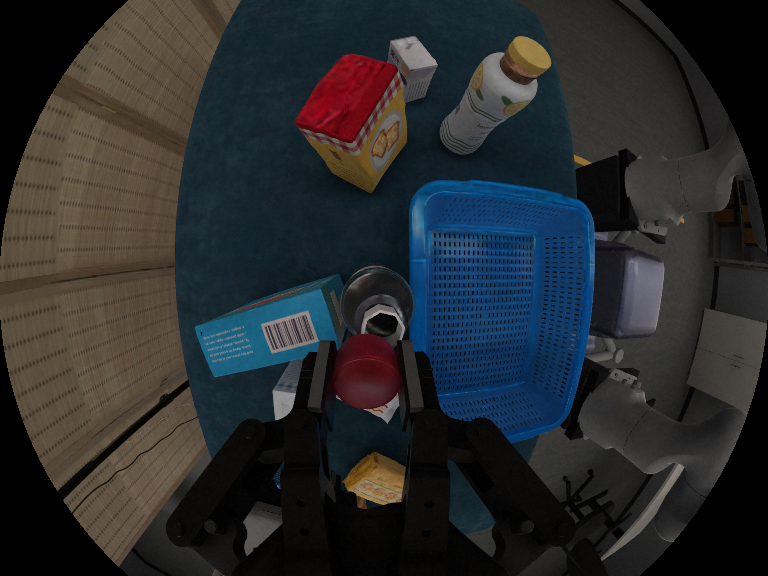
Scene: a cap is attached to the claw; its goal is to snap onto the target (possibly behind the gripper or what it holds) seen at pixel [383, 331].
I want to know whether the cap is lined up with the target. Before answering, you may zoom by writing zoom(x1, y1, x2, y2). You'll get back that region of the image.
zoom(310, 270, 440, 400)
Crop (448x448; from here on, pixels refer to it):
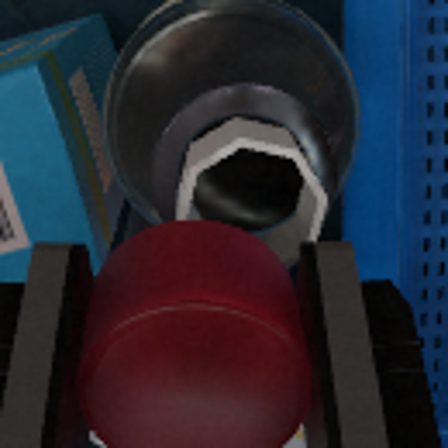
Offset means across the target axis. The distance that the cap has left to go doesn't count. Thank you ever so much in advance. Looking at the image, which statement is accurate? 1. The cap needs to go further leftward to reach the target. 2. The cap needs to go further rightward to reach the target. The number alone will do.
2
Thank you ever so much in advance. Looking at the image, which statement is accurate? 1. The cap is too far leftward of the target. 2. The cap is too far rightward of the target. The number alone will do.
1
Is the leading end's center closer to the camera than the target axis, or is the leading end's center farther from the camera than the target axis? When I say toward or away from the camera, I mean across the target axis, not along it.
Farther
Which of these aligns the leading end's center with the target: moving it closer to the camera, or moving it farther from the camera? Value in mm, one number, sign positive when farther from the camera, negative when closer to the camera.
-9
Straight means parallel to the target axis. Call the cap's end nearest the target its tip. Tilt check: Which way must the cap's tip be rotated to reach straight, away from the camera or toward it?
The tip must be rotated 9.3° away from the camera.
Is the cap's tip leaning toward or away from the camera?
It's leaning toward the camera.
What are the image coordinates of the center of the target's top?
(252, 211)
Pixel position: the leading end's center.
(193, 311)
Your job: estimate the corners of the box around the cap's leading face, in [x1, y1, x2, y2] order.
[90, 219, 296, 392]
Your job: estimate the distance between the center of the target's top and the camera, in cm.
14.6 cm
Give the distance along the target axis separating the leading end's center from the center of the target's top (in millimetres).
17
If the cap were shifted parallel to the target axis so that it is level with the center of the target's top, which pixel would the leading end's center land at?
(193, 269)
